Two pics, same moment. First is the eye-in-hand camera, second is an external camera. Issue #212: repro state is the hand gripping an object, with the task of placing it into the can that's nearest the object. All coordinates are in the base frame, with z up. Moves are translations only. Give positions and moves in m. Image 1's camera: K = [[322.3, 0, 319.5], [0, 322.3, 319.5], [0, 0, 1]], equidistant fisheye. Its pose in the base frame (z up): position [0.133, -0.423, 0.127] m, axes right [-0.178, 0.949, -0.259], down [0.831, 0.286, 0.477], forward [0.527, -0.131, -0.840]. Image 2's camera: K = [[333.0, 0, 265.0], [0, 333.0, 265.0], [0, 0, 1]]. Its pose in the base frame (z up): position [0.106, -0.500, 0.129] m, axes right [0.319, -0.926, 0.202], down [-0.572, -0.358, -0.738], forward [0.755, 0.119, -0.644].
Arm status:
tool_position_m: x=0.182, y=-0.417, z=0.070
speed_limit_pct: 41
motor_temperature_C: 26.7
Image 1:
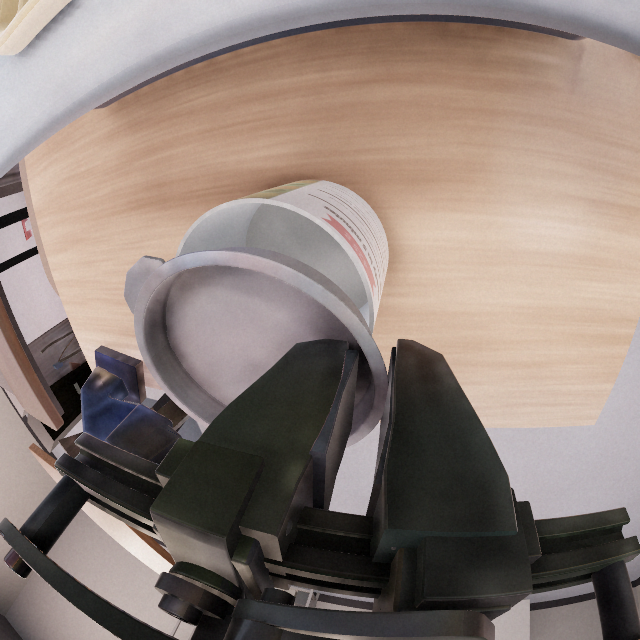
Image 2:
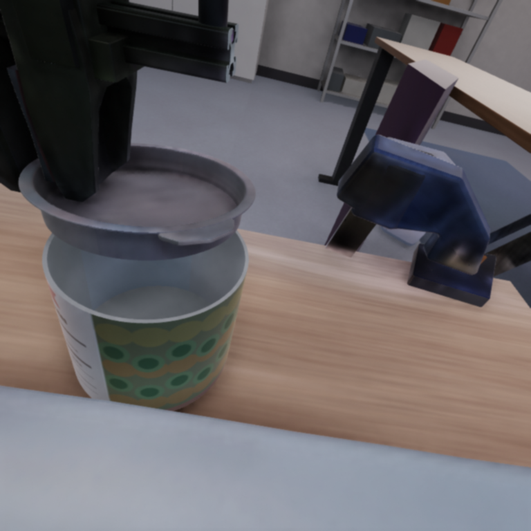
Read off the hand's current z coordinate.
0.070

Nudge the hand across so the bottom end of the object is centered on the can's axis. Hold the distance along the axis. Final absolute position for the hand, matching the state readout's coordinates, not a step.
x=0.176, y=-0.422, z=0.070
